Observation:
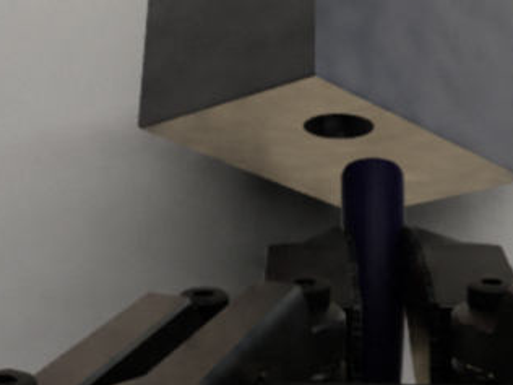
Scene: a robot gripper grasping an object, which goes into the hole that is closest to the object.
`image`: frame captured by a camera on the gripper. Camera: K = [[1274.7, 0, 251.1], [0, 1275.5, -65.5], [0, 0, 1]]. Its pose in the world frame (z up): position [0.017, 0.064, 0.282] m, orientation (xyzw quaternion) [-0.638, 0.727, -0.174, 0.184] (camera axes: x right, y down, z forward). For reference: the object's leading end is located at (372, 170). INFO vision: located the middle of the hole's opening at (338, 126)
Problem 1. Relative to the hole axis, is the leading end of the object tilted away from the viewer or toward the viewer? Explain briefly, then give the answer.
If it were straight, the object would be seen about 71° from end-on
It's seen about 64° from end-on
Its rear end leans 71 - 64 = 7° toward the viewer, so its leading end points away from the viewer
Answer: away

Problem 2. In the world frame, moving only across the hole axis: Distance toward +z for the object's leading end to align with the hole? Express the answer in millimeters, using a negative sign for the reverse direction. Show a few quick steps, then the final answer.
Move to the right ≈ -6.1 mm, along [-0.15, -0.99, 0.03]
Move away from the viewer ≈ 3.7 mm, along [0.00, -0.03, -1.00]
z: -6.1 × 0.03 + 3.7 × -1.0 = -3.9 mm
Answer: -3.9

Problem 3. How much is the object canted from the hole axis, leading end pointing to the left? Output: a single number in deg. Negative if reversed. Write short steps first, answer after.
Leading end at (372, 170)
30 mm back along its center line: (375, 336)
If it were straight, that would be at (374, 343)
The difference has a component of 0.4 px to the right
At about 6.05 px/mm, that's 0.4 / 6.05 = 0.1 mm
Its rear end leans asin(0.1 / 30) = 0° that way
Answer: 0

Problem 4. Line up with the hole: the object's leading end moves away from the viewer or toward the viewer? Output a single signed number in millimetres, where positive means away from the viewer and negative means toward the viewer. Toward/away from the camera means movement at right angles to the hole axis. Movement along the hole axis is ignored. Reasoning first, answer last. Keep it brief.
Leading end at (372, 170), hole at (338, 126)
Gap along the axis ≈ 9.7 mm
Pushed straight in, it lands at (371, 119)
Its miss has a component of 7.2 px toward the viewer
Scale that way ≈ 1.95 px/mm
Offset = 7.2 / 1.95 = 3.7 mm
Answer: +3.7

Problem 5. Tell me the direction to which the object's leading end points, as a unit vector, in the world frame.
[0.98, -0.15, -0.13]

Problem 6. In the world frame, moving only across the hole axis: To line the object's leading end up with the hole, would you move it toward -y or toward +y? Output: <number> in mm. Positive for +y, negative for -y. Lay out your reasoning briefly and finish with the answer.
Move to the right ≈ -6.1 mm, along [-0.15, -0.99, 0.03]
Move away from the viewer ≈ 3.7 mm, along [0.00, -0.03, -1.00]
y: -6.1 × -0.99 + 3.7 × -0.03 = 5.9 mm
Answer: +5.9
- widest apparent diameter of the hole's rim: 71 px
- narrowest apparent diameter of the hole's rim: 25 px
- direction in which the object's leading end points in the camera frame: [0.04, -0.80, 0.60]
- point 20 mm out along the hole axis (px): (338, 233)
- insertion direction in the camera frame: [0.03, -0.87, 0.49]
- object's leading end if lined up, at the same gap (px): (338, 177)
